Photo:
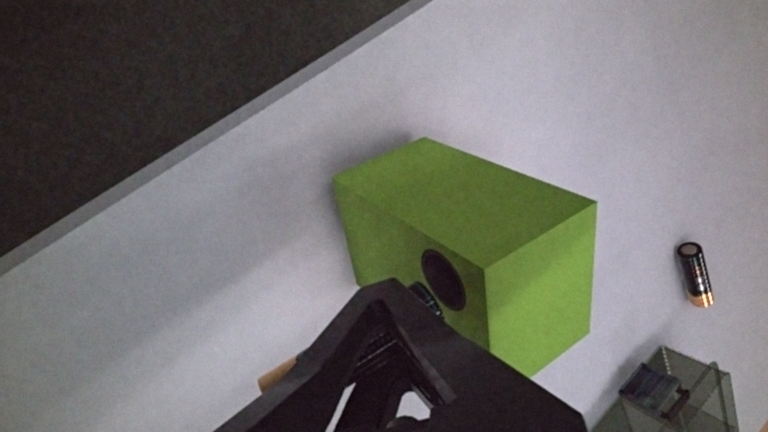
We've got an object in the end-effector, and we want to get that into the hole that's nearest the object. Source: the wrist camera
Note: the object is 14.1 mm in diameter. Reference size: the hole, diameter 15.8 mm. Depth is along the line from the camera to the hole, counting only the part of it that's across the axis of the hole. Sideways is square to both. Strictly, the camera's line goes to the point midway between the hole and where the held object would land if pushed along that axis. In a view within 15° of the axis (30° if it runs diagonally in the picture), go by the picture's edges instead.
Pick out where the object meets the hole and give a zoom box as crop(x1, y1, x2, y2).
crop(340, 220, 480, 360)
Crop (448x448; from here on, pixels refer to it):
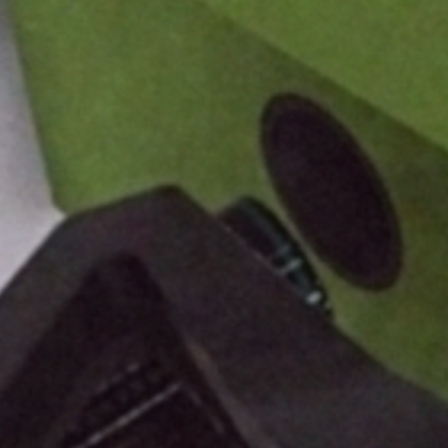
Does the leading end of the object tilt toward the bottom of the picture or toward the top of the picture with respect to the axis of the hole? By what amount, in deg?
up, 1 degree
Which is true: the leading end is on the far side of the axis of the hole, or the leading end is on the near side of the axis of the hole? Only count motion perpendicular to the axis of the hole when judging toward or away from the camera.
far side
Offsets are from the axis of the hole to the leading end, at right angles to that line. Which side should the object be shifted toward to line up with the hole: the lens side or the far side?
the lens side
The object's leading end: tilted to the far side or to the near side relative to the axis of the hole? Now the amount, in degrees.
near side, 11 degrees
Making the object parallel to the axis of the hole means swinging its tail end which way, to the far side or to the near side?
near side
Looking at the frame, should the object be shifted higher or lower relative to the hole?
Higher
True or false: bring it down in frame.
False
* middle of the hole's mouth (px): (328, 192)
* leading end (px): (291, 261)
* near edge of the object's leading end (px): (309, 252)
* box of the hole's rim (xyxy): [269, 108, 391, 276]
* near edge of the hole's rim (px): (366, 168)
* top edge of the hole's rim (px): (279, 112)
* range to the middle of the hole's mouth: 14.3 cm
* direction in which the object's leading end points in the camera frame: [0.84, -0.48, 0.24]
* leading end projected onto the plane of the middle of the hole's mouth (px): (333, 236)
